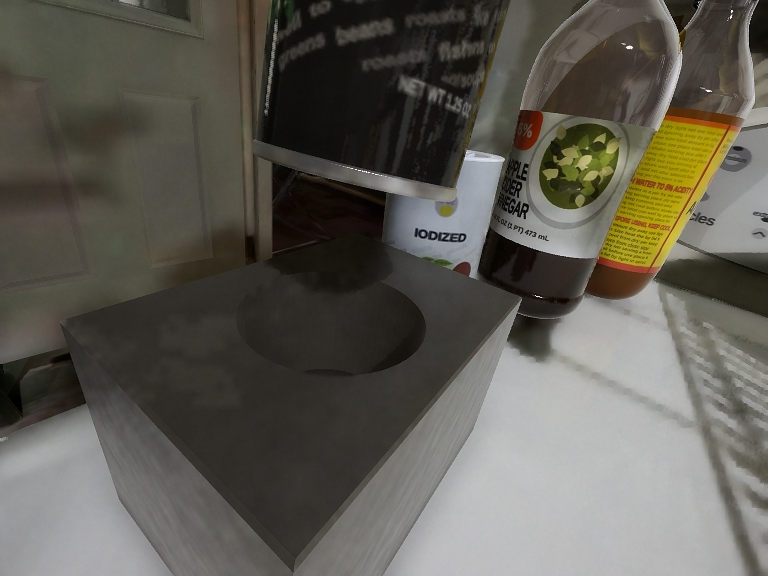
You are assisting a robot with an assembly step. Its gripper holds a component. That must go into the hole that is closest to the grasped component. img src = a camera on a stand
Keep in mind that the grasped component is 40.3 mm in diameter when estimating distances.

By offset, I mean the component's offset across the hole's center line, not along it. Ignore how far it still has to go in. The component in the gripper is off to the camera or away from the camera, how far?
Away from the camera, 2.8 mm.
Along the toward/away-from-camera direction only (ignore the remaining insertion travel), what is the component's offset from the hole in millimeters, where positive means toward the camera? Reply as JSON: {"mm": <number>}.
{"mm": -2.8}
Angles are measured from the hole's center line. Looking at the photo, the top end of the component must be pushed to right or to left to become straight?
left
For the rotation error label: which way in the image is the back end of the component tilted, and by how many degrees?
Right, 5°
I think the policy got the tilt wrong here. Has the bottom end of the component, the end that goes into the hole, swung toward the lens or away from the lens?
toward
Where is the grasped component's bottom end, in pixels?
[357, 176]
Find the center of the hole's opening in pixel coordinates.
[335, 312]
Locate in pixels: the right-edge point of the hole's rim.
[425, 320]
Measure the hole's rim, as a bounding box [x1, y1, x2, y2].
[235, 271, 426, 376]
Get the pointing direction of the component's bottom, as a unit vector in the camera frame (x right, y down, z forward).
[-0.23, 0.91, 0.34]
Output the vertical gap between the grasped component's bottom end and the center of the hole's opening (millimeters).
30.9 mm
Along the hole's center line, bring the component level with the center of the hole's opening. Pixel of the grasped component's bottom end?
[343, 306]
